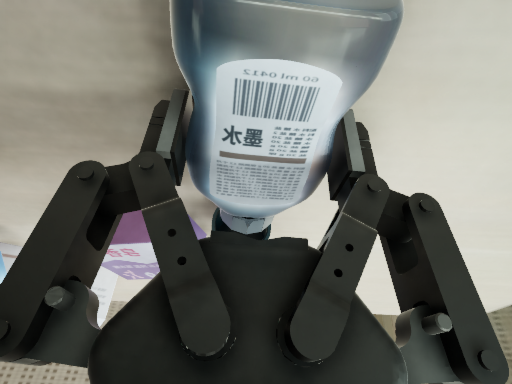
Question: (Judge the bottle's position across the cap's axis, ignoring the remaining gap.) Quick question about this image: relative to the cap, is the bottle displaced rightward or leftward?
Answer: It's displaced rightward.
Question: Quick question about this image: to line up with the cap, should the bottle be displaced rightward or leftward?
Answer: It should be displaced leftward.
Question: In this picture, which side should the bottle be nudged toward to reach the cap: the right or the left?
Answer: It should be nudged toward the left.
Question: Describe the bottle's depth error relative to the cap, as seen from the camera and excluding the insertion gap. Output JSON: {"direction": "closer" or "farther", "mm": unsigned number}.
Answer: {"direction": "farther", "mm": 1.4}
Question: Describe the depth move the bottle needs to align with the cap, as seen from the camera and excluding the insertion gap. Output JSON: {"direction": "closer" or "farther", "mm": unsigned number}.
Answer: {"direction": "closer", "mm": 1.4}
